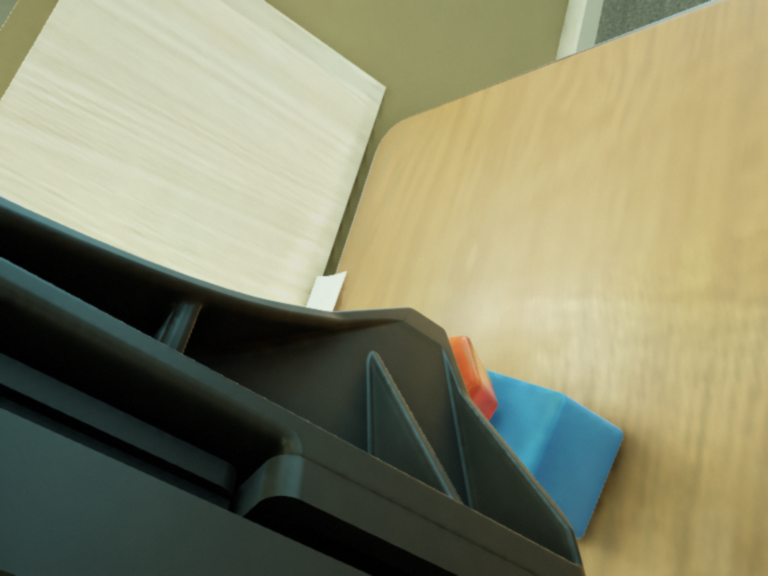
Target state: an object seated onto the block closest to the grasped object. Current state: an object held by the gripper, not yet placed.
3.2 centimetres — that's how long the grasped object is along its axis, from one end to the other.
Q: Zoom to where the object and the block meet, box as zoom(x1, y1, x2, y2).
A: zoom(310, 266, 620, 576)
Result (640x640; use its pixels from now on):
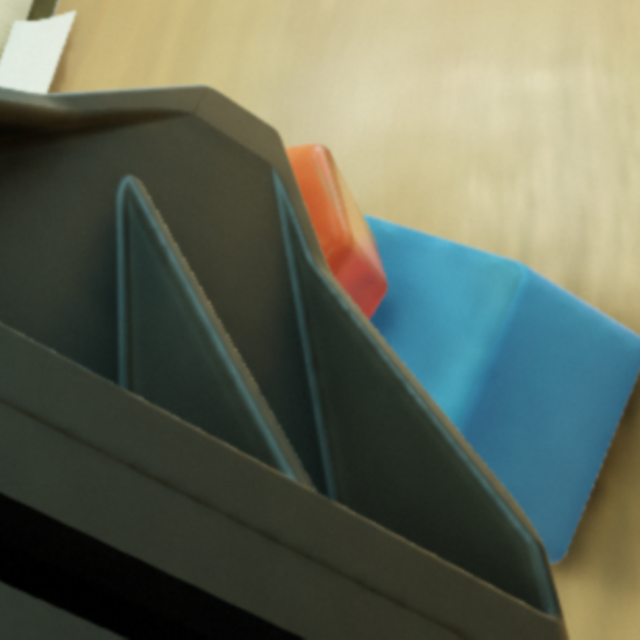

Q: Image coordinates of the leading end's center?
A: (342, 291)

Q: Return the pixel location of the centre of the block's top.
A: (381, 347)

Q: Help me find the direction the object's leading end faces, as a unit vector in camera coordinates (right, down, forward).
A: [0.75, 0.43, 0.51]

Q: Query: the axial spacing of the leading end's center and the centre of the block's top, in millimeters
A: 1.8 mm

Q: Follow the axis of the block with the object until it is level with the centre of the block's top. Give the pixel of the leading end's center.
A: (351, 295)

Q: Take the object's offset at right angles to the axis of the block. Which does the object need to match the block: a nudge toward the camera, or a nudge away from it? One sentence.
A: It needs a nudge toward the camera.

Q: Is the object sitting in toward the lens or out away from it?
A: out

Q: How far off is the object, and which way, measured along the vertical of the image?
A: 4.0 mm toward the top

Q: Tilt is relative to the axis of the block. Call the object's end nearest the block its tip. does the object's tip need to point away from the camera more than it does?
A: yes

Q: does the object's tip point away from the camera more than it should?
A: no
